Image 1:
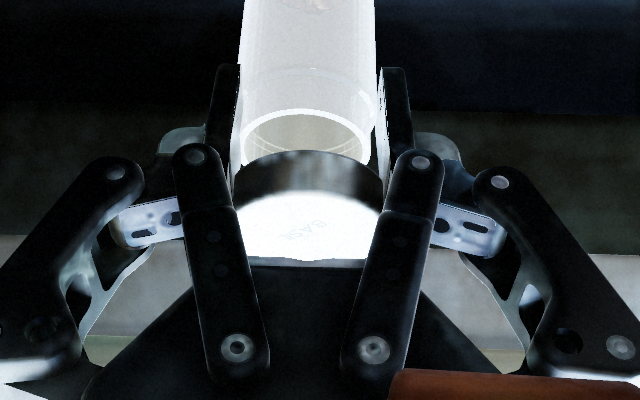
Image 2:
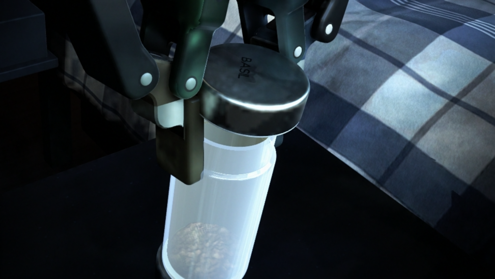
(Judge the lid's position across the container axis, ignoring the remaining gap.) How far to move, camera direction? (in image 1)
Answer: 4.6 mm toward the camera.
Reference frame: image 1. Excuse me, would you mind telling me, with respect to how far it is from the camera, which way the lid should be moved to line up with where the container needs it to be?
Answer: Nearer the camera
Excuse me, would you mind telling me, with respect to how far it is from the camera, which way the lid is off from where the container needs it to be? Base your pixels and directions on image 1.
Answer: Too far from the camera
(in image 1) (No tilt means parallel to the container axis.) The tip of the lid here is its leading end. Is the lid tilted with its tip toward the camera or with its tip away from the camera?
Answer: It's tilted 2° with its tip toward the camera.
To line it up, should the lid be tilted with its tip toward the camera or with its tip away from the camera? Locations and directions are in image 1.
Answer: Tilt it 2° with its tip away from the camera.
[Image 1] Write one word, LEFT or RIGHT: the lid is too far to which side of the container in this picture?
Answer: RIGHT
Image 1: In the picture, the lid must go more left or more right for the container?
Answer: More left
